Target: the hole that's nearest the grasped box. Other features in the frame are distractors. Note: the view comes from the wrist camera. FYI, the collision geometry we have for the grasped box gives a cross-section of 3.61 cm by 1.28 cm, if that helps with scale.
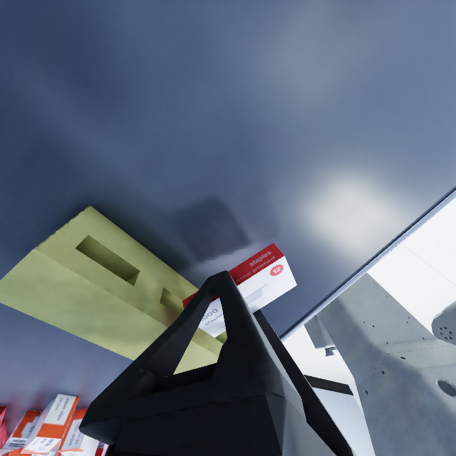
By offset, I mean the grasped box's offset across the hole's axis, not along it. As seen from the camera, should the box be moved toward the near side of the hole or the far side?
far

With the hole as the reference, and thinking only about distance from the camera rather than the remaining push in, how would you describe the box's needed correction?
Further from the camera

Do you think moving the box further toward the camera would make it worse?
Yes

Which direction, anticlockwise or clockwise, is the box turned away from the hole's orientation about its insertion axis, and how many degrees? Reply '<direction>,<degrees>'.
anticlockwise,10.9

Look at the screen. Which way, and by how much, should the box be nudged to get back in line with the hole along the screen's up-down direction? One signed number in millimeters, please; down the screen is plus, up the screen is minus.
-13.3 mm

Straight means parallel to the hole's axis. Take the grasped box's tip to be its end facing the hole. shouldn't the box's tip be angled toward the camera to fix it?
no

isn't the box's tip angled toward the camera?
yes

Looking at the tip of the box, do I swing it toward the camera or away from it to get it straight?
Away

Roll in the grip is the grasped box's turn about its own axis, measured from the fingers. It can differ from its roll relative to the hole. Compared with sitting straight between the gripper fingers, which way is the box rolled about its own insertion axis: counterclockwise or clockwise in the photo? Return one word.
counterclockwise
